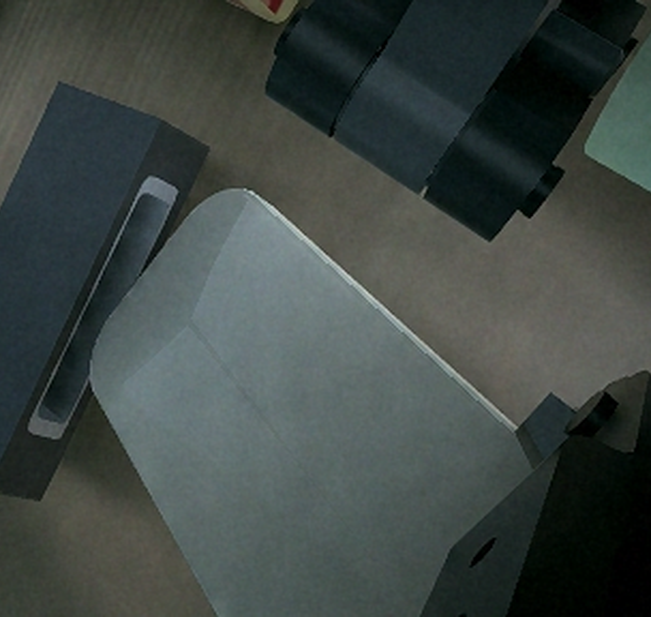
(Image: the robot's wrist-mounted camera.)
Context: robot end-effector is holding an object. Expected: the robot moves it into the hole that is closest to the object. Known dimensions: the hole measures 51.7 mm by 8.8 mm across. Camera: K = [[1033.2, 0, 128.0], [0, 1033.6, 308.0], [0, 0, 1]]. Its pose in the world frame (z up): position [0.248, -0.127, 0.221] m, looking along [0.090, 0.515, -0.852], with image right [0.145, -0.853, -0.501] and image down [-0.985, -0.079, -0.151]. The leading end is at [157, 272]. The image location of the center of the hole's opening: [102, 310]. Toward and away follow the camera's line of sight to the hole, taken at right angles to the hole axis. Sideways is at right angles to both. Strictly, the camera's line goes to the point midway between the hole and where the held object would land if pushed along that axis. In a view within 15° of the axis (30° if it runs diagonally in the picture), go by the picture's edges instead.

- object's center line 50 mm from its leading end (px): [266, 411]
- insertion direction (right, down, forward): [-0.59, -0.36, 0.73]
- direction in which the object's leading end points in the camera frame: [-0.33, -0.48, 0.81]
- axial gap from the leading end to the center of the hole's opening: 8 mm
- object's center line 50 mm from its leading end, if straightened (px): [338, 371]
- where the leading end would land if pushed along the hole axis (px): [135, 260]
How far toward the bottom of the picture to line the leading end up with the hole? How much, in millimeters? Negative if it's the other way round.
12
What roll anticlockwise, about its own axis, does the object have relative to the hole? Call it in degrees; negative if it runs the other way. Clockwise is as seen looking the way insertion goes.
-5.5
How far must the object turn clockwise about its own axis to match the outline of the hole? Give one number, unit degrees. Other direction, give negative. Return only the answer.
-5.5
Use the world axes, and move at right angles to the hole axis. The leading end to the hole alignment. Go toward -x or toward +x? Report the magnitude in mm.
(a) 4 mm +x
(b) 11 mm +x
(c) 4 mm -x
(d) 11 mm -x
d
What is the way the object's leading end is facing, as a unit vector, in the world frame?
[0.50, 0.74, -0.45]
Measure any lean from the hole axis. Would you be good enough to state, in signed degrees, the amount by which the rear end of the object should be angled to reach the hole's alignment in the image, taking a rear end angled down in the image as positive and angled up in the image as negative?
-13.5°
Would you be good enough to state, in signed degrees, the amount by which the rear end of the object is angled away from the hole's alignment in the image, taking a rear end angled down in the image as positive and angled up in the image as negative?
+13.5°
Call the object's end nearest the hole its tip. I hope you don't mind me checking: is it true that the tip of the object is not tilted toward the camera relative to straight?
Yes
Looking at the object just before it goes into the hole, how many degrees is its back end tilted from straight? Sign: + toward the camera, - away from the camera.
+10.3°
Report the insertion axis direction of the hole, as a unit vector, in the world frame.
[0.33, 0.90, -0.27]
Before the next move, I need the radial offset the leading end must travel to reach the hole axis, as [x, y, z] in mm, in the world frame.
[-11.3, 4.8, 2.3]
